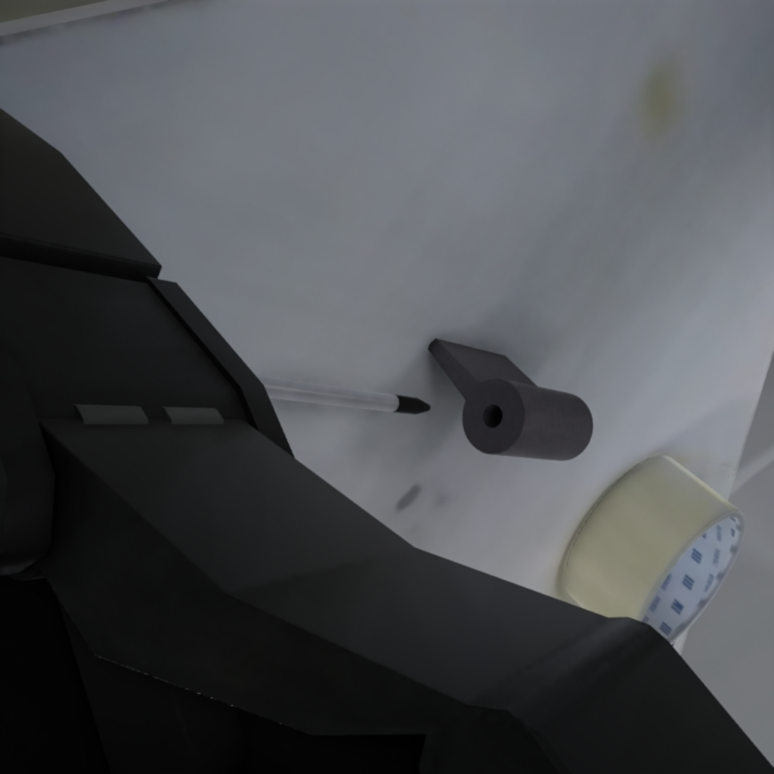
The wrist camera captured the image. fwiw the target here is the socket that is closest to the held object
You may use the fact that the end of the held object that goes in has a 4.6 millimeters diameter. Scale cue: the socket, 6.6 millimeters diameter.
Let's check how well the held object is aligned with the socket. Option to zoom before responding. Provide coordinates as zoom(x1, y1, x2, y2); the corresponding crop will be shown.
zoom(320, 290, 550, 520)
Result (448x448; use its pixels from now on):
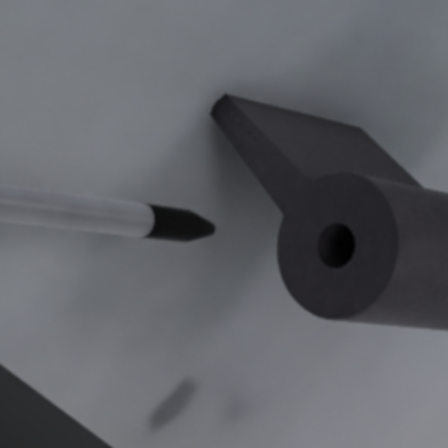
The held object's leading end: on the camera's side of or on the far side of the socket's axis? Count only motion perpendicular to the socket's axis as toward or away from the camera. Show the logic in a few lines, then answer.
Leading end at (211, 229), socket at (335, 245)
Gap along the axis ≈ 21.4 mm
Pushed straight in, it lands at (302, 242)
Its miss has a component of 34.0 px away from the camera
Scale that way ≈ 5.62 px/mm
Offset = 34.0 / 5.62 = 6.0 mm
=> Far side
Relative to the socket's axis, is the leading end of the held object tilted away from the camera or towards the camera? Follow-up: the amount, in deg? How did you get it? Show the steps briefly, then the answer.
Leading end at (211, 229)
30 mm back along its center line: (63, 209)
If it were straight, that would be at (61, 207)
The difference has a component of 1.9 px towards the camera
At about 5.78 px/mm, that's 1.9 / 5.78 = 0.3 mm
Its back end leans asin(0.3 / 30) = 1° that way, so its leading end points away from the camera
=> Away, 1 degree
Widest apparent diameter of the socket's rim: 45 px
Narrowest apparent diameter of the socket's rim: 37 px
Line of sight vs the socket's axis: 35 degrees
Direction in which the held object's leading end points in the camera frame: [0.65, 0.10, 0.75]
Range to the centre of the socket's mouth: 23.8 cm
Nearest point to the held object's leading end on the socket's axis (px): (246, 232)
